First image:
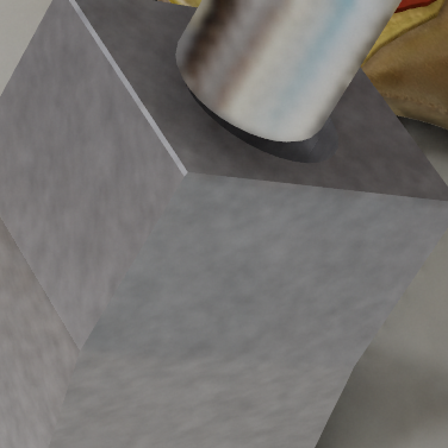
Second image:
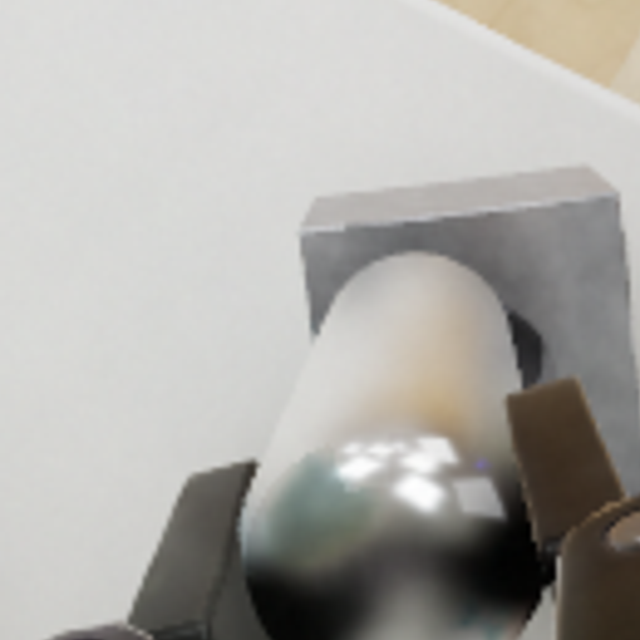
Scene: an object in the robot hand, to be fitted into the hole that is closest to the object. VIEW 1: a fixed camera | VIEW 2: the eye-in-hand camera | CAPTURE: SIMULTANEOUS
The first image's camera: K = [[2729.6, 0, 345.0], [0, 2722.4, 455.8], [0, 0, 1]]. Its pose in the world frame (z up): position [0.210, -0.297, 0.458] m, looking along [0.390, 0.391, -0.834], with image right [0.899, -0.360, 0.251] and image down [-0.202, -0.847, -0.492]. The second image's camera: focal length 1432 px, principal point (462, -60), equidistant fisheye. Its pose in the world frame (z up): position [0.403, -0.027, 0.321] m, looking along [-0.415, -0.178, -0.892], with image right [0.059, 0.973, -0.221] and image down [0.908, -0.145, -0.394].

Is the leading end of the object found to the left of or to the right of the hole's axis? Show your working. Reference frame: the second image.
Leading end at (417, 341), hole at (461, 391)
Gap along the axis ≈ 5.7 mm
Pushed straight in, it lands at (417, 332)
Its miss has a component of 43.8 px to the left
Scale that way ≈ 6.94 px/mm
Offset = 43.8 / 6.94 = 6.3 mm
So: Left

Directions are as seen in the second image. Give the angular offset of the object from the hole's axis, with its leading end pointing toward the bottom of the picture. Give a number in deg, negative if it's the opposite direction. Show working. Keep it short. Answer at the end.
Leading end at (417, 341)
50 mm back along its center line: (406, 439)
If it were straight, that would be at (419, 448)
The difference has a component of 9.3 px toward the top of the picture
At about 8.87 px/mm, that's 9.3 / 8.87 = 1.0 mm
Its back end leans asin(1.0 / 50) = 1° that way, so its leading end points toward the bottom of the picture
So: 1

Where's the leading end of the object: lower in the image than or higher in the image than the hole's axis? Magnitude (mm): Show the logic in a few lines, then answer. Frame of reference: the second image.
Leading end at (417, 341), hole at (461, 391)
Gap along the axis ≈ 5.7 mm
Pushed straight in, it lands at (417, 332)
Its miss has a component of 59.3 px toward the top of the picture
Scale that way ≈ 6.64 px/mm
Offset = 59.3 / 6.64 = 8.9 mm
So: Higher, 8.9 mm
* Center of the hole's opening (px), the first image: (261, 105)
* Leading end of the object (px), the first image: (246, 91)
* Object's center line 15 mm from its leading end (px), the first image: (290, 17)
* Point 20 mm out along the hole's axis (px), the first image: (320, 6)
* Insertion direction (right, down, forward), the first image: [-0.48, 0.70, 0.52]
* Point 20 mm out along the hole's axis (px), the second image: (466, 431)
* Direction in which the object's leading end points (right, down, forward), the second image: [-0.01, 0.07, 1.00]
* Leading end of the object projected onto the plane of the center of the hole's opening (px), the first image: (229, 119)
